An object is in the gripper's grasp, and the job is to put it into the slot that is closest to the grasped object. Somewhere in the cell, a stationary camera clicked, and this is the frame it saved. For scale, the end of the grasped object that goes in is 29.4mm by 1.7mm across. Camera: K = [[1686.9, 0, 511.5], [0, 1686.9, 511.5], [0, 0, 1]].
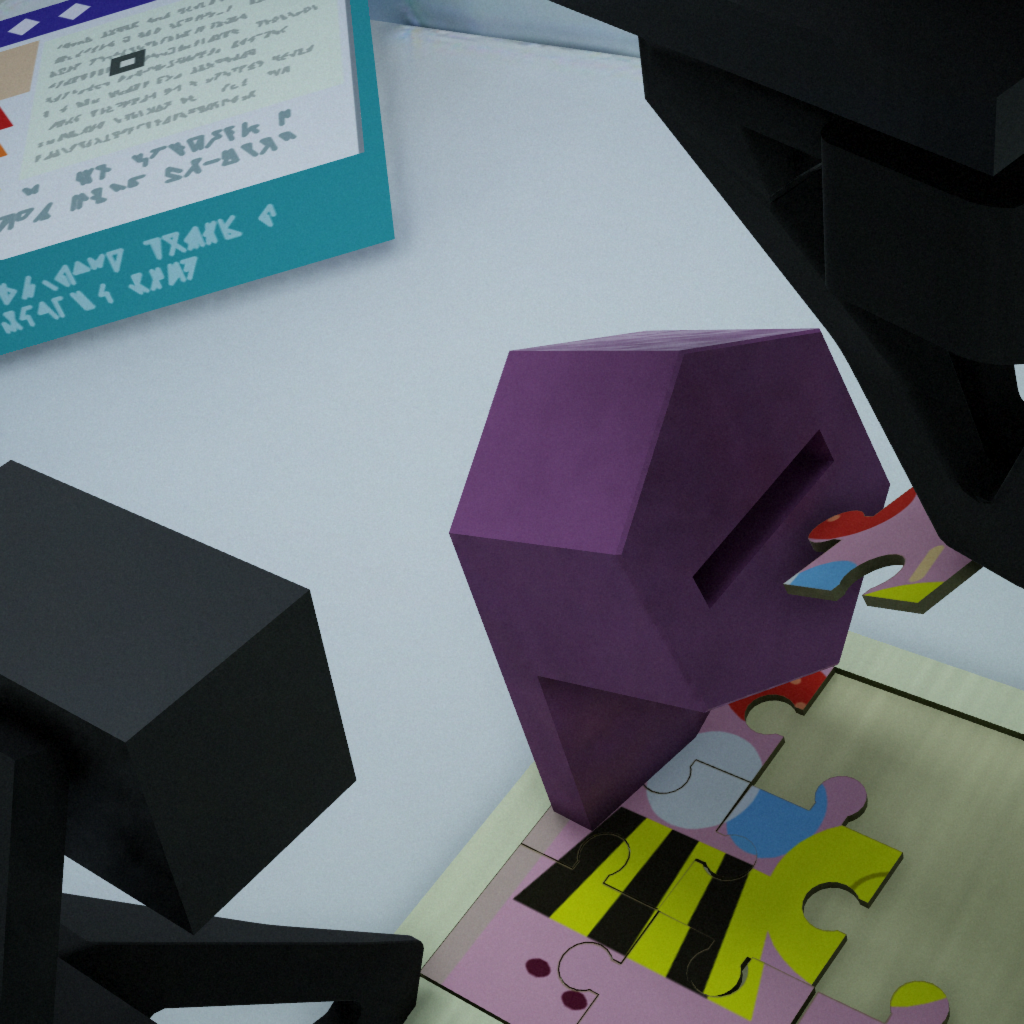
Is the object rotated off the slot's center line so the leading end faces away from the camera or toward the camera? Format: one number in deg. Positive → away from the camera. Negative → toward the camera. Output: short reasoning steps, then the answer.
If it were straight, the object would be seen about 51° from end-on
It's seen about 36° from end-on
Its rear end leans 51 - 36 = 15° toward the camera, so its leading end points away from the camera
Final answer: 15
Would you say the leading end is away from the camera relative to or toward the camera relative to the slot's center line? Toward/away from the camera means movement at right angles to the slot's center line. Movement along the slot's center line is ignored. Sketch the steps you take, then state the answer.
Leading end at (820, 530), slot at (766, 516)
Gap along the axis ≈ 3.0 mm
Pushed straight in, it lands at (804, 528)
Its miss has a component of 39.5 px away from the camera
Scale that way ≈ 4.41 px/mm
Offset = 39.5 / 4.41 = 9.0 mm
Final answer: away
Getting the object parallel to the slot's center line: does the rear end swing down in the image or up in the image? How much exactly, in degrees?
down, 1°
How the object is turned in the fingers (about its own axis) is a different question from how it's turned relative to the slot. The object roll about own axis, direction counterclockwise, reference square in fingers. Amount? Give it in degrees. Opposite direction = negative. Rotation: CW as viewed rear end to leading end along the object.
-1
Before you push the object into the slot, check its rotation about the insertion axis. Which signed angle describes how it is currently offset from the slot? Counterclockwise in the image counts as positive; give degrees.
-7°
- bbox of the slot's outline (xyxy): [692, 429, 834, 609]
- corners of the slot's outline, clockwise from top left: (819, 429), (834, 461), (709, 609), (692, 576)
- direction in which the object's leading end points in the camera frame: [-0.43, -0.03, 0.90]
